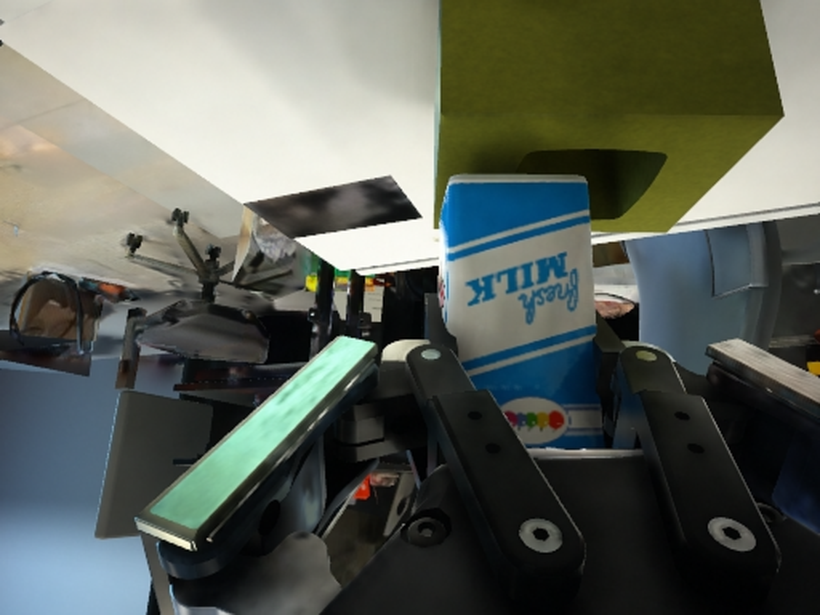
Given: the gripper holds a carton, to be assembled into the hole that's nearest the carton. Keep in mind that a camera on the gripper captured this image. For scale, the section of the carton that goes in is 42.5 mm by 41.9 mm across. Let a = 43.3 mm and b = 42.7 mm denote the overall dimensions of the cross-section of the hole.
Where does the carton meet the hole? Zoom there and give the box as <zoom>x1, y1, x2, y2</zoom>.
<zoom>280, 60, 790, 570</zoom>
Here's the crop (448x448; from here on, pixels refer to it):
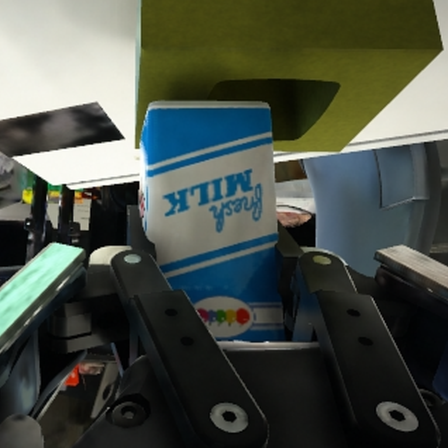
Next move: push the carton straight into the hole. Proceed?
Not yet. Swing the carton's back end 7° nearer to the camera, pivoting on its leading end. Shift the carton 22 mm to the right and 7 mm further from the camera. Then guide it straight in.
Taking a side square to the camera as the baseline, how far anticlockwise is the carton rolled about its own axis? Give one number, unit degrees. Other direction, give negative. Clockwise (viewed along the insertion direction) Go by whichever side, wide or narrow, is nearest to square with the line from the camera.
-11
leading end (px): [198, 122]
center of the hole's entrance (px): [261, 113]
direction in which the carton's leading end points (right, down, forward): [0.00, -0.98, 0.18]
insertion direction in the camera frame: [0.02, -0.95, 0.30]
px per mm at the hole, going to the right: 3.0
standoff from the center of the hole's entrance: 5 mm
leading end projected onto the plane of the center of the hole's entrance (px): [197, 111]
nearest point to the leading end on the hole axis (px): [262, 125]
